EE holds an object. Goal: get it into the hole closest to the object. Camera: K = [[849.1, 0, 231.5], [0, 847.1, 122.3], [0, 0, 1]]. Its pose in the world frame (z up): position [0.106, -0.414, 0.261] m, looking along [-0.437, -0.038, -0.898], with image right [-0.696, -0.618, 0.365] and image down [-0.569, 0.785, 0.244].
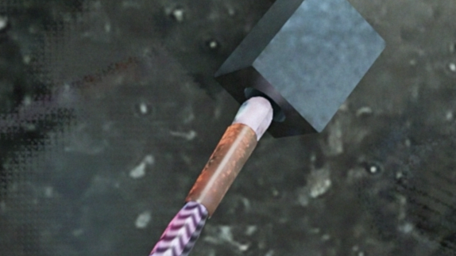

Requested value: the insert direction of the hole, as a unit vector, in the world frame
[-0.14, -0.95, -0.26]
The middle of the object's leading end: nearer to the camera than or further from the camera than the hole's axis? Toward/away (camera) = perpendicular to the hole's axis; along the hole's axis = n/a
Nearer
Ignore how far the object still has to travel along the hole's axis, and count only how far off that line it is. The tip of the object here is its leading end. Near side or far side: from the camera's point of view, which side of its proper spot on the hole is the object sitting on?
Near side
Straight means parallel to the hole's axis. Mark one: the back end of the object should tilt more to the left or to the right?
left
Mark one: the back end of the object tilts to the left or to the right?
right
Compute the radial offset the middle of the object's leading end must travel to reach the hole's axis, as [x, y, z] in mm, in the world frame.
[-2.0, 0.9, -2.3]
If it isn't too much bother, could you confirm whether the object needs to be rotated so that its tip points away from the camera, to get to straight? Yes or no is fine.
No
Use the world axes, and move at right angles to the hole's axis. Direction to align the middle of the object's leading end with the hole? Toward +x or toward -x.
-x
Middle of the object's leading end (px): [263, 102]
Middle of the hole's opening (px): [264, 104]
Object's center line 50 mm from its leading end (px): [190, 219]
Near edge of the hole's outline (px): [270, 97]
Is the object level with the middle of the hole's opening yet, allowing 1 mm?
Yes
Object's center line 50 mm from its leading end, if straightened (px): [155, 236]
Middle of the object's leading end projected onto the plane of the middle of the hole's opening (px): [265, 100]
